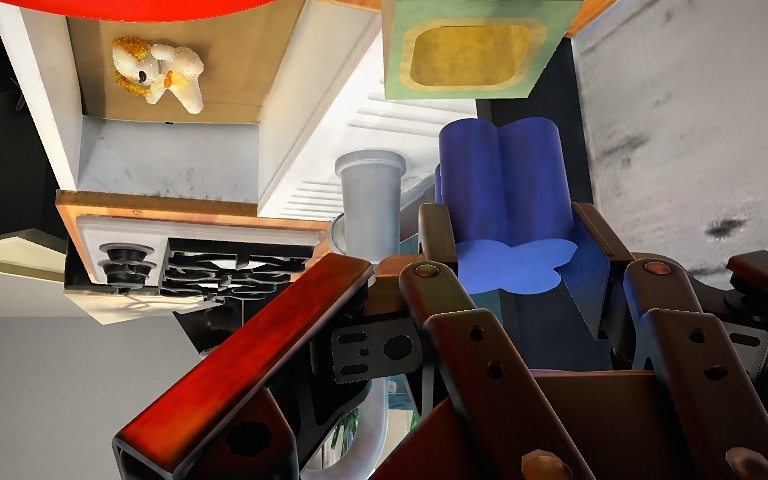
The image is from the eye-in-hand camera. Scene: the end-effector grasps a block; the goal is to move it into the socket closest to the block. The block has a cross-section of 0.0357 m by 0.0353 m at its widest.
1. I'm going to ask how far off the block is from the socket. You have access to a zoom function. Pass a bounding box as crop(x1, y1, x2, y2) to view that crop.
crop(200, 0, 660, 460)
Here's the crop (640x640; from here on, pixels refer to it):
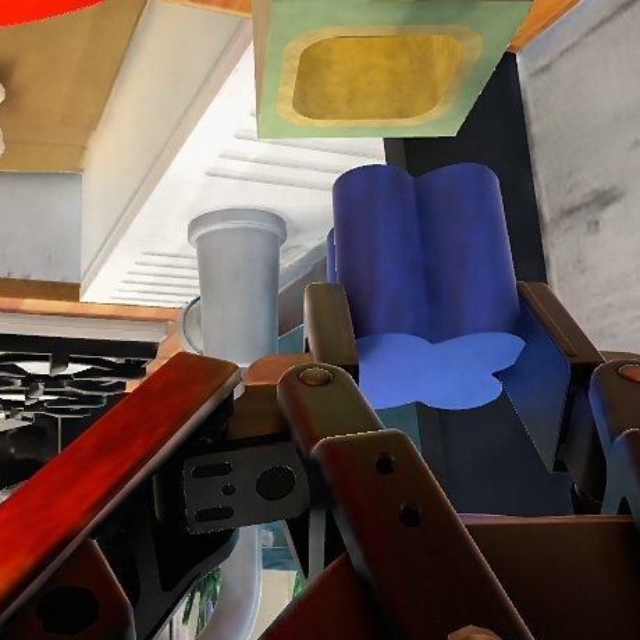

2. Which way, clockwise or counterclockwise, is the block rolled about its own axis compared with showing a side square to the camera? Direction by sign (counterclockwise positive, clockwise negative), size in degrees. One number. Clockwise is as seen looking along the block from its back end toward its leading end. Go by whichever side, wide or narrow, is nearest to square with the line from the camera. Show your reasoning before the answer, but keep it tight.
Across its leading end, its midline runs from [328, 215] to [487, 214]
Square to the camera, that would run from [329, 225] to [489, 204]
So it's rolled about 12° clockwise
Answer: -12

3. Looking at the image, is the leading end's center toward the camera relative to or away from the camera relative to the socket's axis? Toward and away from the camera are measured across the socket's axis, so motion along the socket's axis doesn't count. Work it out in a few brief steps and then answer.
Leading end at [408, 215], socket at [373, 81]
Gap along the axis ≈ 35.0 mm
Pushed straight in, it lands at [396, 74]
Its miss has a component of 4.3 px toward the camera
Scale that way ≈ 2.21 px/mm
Offset = 4.3 / 2.21 = 1.9 mm
Answer: Toward

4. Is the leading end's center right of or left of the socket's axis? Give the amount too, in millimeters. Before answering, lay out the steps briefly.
Leading end at [408, 215], socket at [373, 81]
Gap along the axis ≈ 35.0 mm
Pushed straight in, it lands at [396, 74]
Its miss has a component of 23.2 px right
Scale that way ≈ 4.34 px/mm
Offset = 23.2 / 4.34 = 5.3 mm
Answer: Right, 5.3 mm

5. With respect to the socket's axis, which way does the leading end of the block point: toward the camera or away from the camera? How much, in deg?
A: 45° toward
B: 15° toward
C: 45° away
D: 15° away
D

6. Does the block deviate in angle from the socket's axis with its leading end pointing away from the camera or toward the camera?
Away

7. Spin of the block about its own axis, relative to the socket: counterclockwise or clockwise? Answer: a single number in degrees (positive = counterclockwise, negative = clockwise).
3

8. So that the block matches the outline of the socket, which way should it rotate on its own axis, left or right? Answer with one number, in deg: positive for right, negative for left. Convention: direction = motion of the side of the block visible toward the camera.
3
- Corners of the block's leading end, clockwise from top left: [334, 163], [507, 162], [470, 259], [323, 259]
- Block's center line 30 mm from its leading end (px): [420, 333]
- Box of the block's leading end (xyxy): [323, 162, 507, 259]
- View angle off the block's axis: 54°
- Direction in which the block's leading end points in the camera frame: [0.00, -0.88, 0.48]
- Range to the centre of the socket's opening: 20.7 cm
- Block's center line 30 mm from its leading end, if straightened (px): [419, 346]
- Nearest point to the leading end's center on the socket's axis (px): [384, 220]
